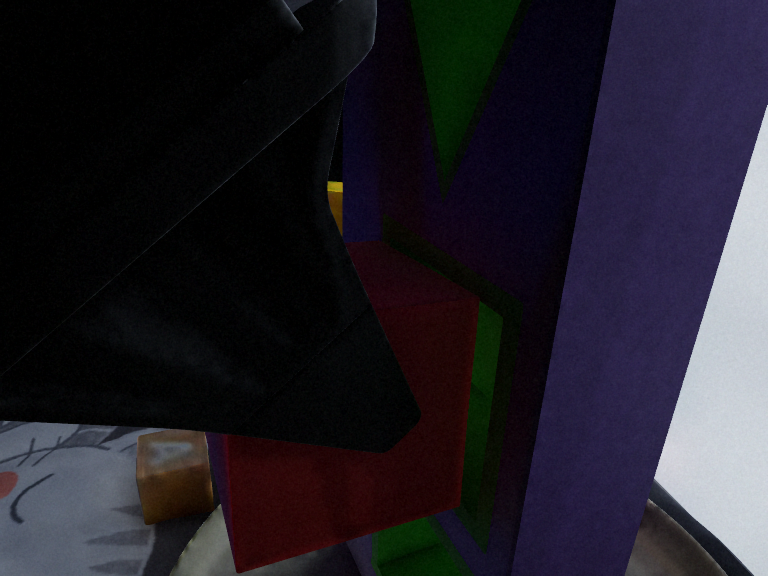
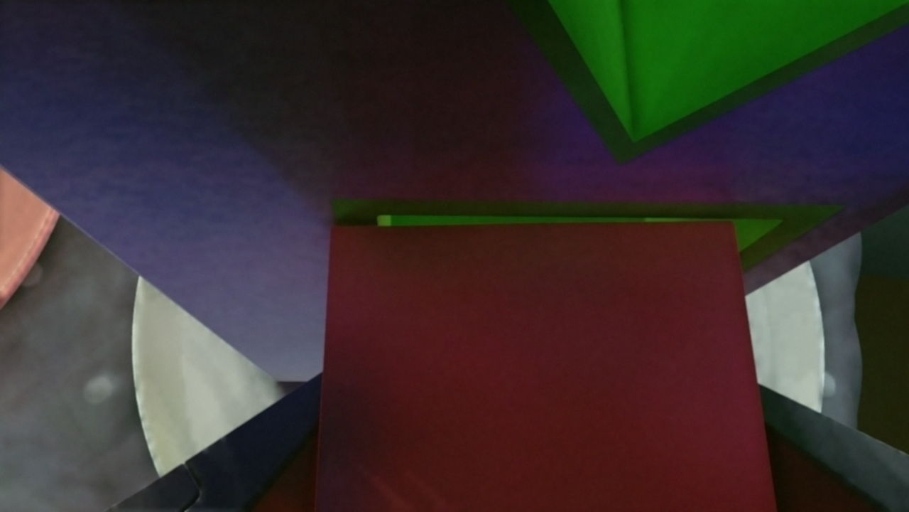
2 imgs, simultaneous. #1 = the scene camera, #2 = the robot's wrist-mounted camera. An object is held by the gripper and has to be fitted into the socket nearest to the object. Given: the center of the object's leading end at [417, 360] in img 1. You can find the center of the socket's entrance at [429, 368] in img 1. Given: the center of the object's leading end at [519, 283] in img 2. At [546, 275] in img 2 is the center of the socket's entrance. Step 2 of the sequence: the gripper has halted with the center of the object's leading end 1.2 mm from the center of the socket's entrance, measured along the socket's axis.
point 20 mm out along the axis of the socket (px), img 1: [353, 384]
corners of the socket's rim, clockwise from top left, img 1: [390, 236], [503, 317], [475, 521], [383, 399]
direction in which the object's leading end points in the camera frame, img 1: [0.91, -0.10, 0.40]
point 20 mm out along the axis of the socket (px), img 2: [553, 406]
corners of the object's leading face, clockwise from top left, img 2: [329, 223], [735, 218], [643, 321], [379, 324]
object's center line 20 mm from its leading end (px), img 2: [523, 414]
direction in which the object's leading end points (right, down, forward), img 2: [0.00, -0.94, 0.33]
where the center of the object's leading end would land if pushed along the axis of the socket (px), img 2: [518, 275]
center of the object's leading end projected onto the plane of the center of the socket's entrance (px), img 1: [421, 359]
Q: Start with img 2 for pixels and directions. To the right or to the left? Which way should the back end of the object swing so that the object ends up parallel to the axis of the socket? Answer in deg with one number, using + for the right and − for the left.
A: 0
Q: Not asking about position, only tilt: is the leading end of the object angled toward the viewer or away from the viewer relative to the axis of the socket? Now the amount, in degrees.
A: 2 degrees away
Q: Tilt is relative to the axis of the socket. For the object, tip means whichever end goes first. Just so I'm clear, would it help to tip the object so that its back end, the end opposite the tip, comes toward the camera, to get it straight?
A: No
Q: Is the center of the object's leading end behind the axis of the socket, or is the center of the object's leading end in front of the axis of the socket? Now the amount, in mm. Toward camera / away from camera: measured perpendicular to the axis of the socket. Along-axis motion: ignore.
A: 0.7 mm in front
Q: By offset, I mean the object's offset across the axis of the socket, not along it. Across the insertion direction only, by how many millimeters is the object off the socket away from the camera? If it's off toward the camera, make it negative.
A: -0.7 mm
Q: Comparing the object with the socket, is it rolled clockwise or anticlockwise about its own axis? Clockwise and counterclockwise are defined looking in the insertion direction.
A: anticlockwise
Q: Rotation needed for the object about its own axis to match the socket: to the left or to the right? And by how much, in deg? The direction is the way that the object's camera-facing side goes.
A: 5 degrees right
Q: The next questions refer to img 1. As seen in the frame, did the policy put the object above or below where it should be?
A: Above
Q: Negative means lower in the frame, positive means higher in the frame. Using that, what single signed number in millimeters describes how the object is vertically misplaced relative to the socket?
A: +2.5 mm
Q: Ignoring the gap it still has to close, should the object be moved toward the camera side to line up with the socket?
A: Yes
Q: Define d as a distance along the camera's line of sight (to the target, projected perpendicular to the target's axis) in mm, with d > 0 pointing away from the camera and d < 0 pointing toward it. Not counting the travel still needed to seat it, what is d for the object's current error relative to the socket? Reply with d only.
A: 3.6
